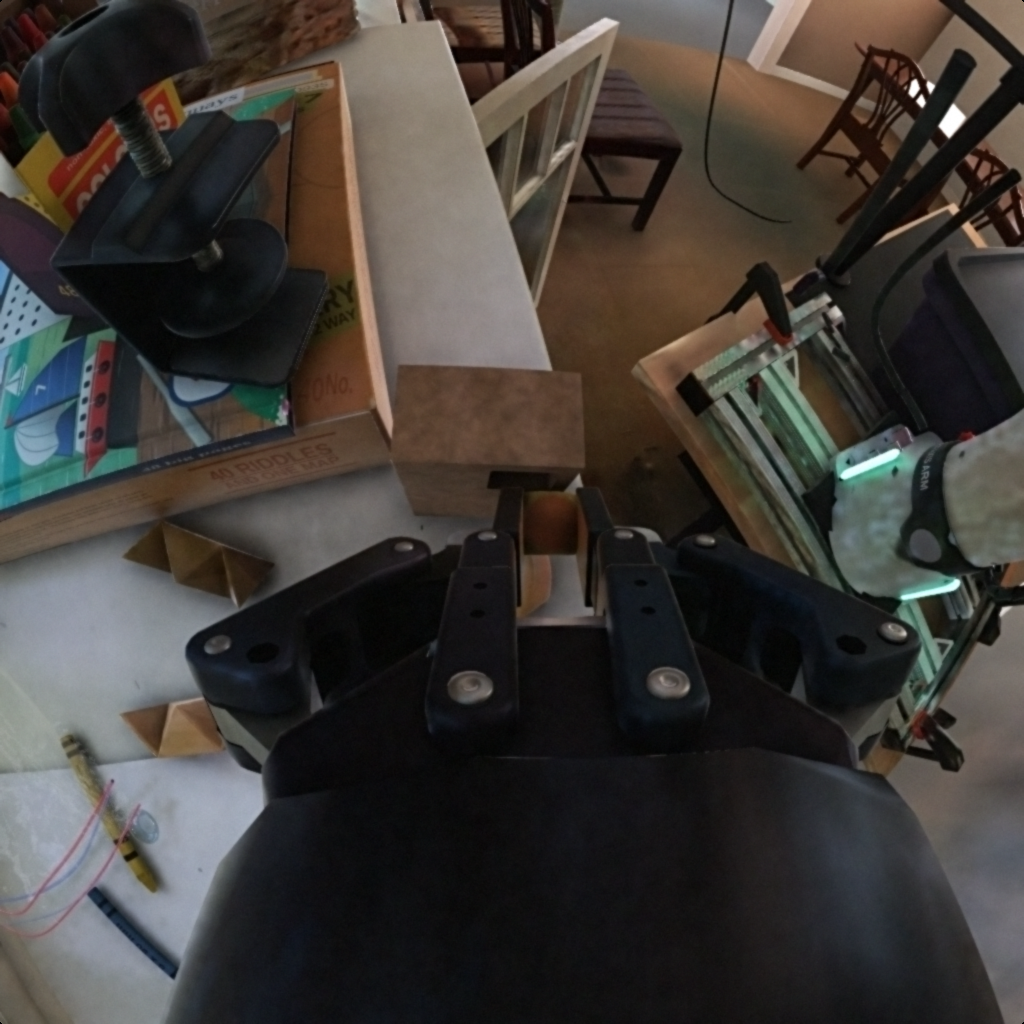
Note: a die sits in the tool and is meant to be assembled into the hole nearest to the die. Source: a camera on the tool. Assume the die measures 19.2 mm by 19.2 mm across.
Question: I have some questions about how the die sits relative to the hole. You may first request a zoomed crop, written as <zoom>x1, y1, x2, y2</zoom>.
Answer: <zoom>410, 400, 620, 610</zoom>
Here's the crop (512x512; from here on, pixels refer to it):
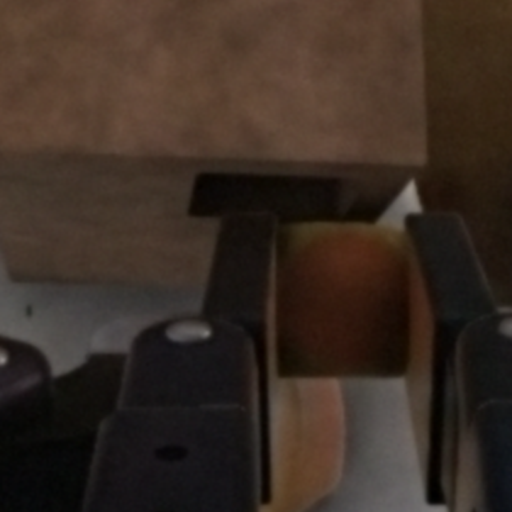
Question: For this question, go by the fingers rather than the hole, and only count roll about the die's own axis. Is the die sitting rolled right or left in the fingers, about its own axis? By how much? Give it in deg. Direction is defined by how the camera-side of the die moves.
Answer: Right, 10°
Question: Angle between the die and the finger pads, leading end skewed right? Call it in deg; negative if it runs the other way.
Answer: 1
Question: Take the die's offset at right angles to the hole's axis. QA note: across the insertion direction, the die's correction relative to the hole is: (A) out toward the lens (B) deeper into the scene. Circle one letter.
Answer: A
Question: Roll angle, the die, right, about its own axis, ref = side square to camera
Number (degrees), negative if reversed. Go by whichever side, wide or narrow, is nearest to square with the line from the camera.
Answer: 11
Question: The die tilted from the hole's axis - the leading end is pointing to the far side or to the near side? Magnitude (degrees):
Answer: Near side, 7°
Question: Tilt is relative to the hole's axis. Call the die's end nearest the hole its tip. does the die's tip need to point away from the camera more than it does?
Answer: yes
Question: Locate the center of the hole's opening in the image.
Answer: [273, 198]
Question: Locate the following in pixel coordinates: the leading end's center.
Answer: [332, 230]
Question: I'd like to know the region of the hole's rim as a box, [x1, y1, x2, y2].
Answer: [186, 172, 371, 221]
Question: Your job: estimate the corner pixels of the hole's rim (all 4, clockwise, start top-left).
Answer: [196, 172], [371, 178], [340, 221], [186, 216]
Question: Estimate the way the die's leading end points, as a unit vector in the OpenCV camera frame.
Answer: [0.01, -1.00, 0.08]
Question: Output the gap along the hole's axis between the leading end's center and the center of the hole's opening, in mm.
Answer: 2 mm
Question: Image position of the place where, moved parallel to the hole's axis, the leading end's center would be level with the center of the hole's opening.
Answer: [332, 217]
